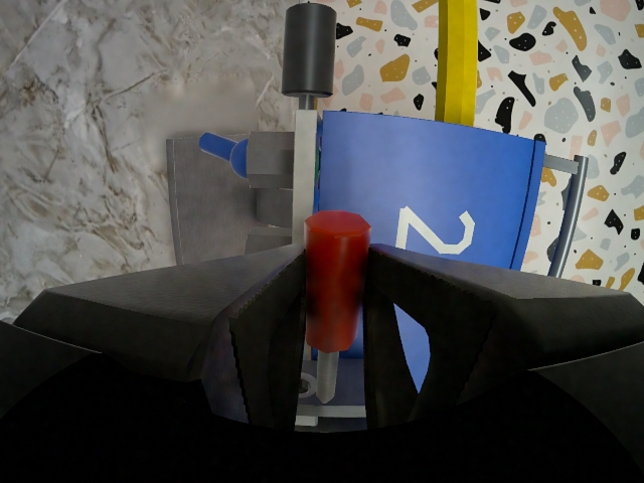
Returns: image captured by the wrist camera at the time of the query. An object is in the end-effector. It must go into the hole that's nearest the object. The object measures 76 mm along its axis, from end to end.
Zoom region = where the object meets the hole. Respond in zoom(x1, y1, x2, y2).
zoom(270, 353, 400, 483)
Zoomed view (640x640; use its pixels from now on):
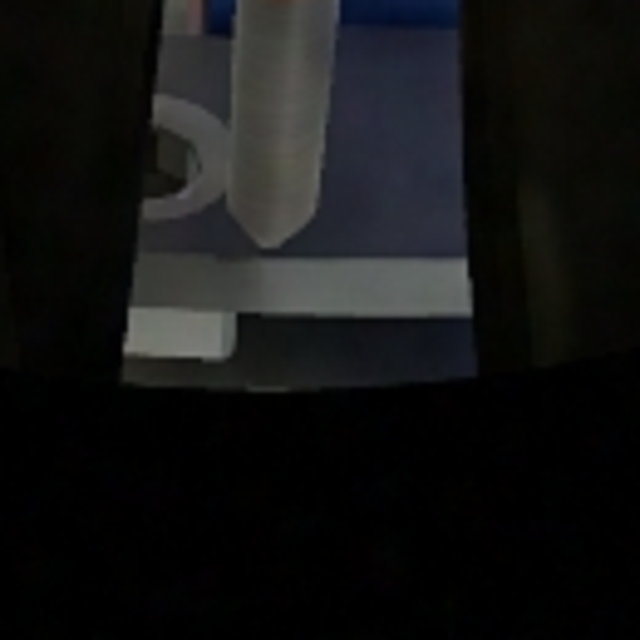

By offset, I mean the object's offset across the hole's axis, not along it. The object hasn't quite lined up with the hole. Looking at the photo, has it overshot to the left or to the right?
It has overshot to the right.

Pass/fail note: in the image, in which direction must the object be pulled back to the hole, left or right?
Left

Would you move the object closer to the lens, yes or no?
No

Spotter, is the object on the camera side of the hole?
Yes

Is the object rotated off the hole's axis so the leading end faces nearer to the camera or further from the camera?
further

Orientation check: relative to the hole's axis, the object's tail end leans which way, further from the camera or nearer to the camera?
nearer

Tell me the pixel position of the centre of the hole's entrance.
x=149, y=155

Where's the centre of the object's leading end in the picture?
x=269, y=234

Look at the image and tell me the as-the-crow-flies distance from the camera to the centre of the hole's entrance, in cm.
14.3 cm

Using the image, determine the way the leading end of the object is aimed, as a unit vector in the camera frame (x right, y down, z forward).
[-0.04, 0.90, 0.44]

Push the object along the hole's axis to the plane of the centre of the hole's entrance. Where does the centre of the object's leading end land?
x=264, y=284

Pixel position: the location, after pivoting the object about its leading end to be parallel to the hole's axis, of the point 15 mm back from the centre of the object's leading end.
x=279, y=107
